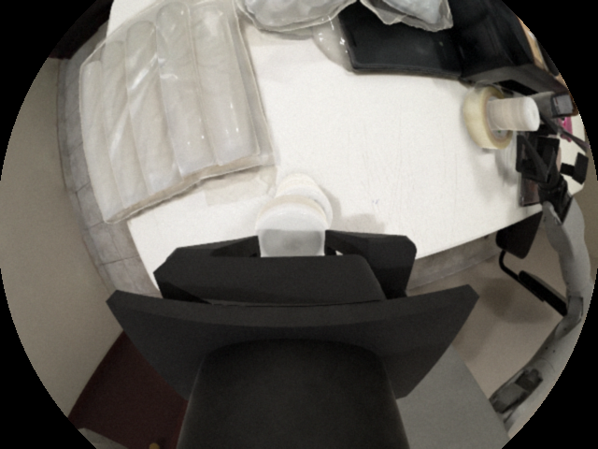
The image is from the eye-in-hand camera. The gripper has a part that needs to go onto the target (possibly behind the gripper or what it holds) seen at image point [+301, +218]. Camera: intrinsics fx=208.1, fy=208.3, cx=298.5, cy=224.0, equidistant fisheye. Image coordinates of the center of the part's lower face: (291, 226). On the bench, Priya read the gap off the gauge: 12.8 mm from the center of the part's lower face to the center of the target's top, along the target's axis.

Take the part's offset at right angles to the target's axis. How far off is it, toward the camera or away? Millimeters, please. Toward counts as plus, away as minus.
-1.5 mm

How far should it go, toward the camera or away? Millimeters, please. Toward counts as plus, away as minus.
+1.5 mm

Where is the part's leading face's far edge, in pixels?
(294, 252)

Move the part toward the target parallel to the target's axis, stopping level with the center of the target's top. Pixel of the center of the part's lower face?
(291, 220)

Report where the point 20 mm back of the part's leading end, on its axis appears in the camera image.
(291, 242)

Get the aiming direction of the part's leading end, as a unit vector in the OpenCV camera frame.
[-0.03, -0.56, 0.83]

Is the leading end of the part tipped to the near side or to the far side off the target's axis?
Near side

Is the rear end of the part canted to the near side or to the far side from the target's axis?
Far side

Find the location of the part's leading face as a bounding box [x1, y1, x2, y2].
[256, 194, 326, 252]
